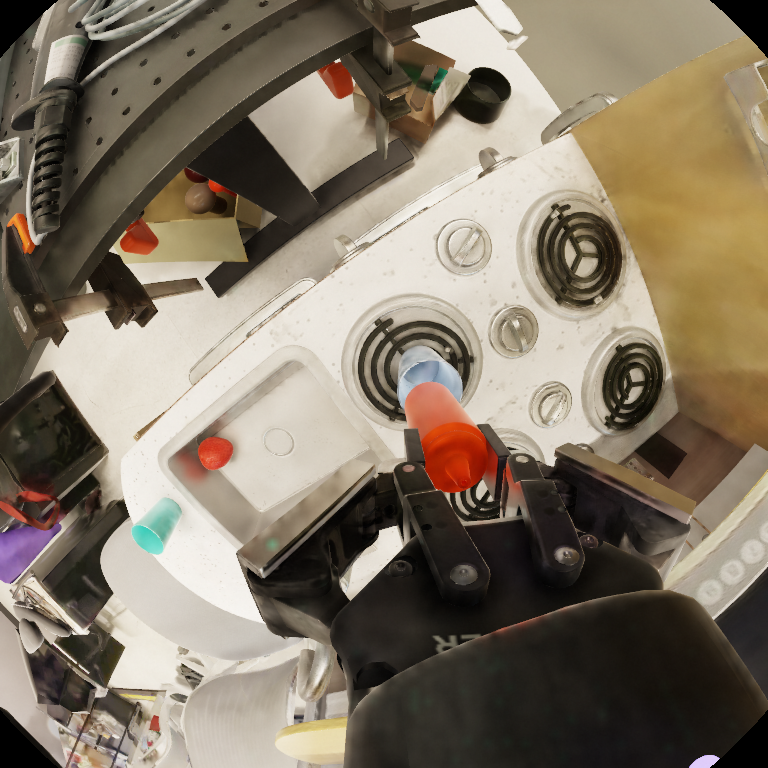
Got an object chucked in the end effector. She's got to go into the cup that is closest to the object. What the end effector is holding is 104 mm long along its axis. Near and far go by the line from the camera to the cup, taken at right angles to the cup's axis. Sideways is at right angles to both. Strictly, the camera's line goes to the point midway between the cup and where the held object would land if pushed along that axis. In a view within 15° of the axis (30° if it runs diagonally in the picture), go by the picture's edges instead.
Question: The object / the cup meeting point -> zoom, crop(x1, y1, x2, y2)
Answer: crop(310, 310, 520, 520)
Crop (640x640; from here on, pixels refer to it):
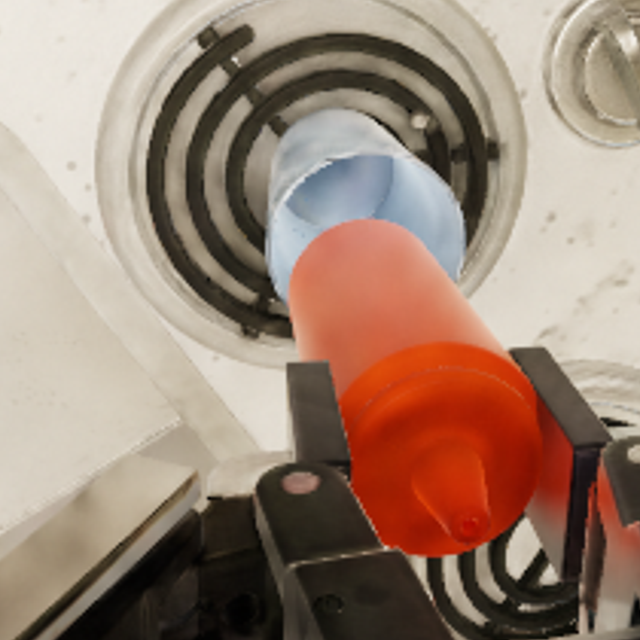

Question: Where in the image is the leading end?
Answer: (363, 291)

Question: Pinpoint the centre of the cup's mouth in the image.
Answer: (367, 248)

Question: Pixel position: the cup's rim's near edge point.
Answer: (328, 163)

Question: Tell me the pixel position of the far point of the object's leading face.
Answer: (392, 355)

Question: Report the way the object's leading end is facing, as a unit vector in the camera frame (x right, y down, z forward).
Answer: [-0.01, -0.23, 0.97]

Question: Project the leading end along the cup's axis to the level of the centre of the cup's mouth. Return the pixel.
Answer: (349, 258)

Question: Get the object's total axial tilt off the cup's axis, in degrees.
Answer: 5.0
